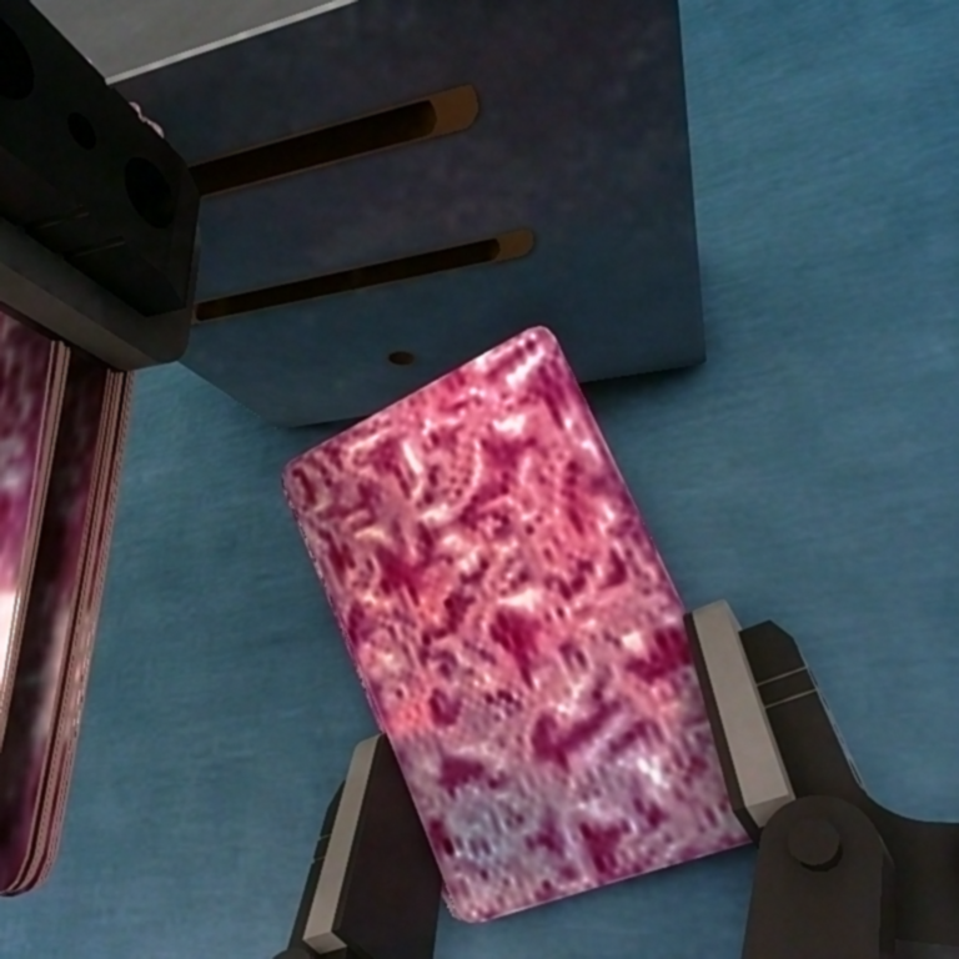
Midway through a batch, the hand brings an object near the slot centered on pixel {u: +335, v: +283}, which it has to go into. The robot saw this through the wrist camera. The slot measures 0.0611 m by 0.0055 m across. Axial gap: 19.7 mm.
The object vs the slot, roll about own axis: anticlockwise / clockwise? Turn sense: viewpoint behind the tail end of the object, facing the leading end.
anticlockwise

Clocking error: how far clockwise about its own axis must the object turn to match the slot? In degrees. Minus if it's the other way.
5

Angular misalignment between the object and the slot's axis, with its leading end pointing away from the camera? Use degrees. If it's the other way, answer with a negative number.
-7

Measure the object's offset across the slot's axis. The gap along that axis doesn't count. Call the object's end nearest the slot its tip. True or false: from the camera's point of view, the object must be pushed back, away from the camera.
False

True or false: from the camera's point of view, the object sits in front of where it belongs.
False

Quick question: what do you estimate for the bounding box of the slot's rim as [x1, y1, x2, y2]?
[193, 239, 496, 321]

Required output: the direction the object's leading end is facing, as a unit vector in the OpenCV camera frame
[-0.40, -0.91, 0.13]

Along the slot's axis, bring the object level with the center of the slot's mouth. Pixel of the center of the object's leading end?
(404, 305)

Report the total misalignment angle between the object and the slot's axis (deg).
25°
